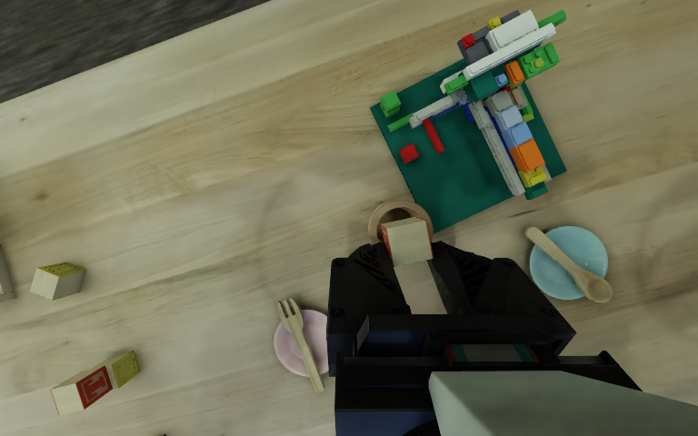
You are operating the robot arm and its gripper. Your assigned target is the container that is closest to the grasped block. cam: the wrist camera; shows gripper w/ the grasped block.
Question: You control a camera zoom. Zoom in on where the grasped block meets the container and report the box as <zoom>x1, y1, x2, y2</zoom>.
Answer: <zoom>350, 190, 450, 290</zoom>
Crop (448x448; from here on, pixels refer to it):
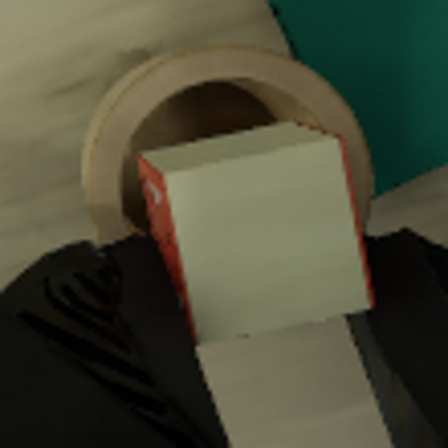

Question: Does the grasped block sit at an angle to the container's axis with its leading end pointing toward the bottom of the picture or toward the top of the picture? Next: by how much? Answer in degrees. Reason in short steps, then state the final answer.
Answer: Leading end at [230, 211]
20 mm back along its center line: [255, 232]
If it were straight, that would be at [248, 226]
The difference has a component of 5.3 px toward the bottom of the picture
At about 5.87 px/mm, that's 5.3 / 5.87 = 0.9 mm
Its back end leans asin(0.9 / 20) = 3° that way, so its leading end points toward the top of the picture
=> 3° up

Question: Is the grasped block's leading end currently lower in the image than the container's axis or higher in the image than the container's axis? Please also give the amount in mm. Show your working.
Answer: Leading end at [230, 211], container at [229, 186]
Gap along the axis ≈ 19.6 mm
Pushed straight in, it lands at [216, 199]
Its miss has a component of 13.1 px toward the bottom of the picture
Scale that way ≈ 4.86 px/mm
Offset = 13.1 / 4.86 = 2.7 mm
=> 2.7 mm lower

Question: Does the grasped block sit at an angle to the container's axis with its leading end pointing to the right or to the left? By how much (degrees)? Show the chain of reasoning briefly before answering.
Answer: Leading end at [230, 211]
20 mm back along its center line: [255, 232]
If it were straight, that would be at [248, 226]
The difference has a component of 7.3 px to the right
At about 5.97 px/mm, that's 7.3 / 5.97 = 1.2 mm
Its back end leans asin(1.2 / 20) = 3° that way, so its leading end points to the left
=> 3° left
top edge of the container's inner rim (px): [230, 78]
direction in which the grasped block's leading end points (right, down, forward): [0.00, -0.09, 1.00]
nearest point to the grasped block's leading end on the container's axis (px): [245, 197]
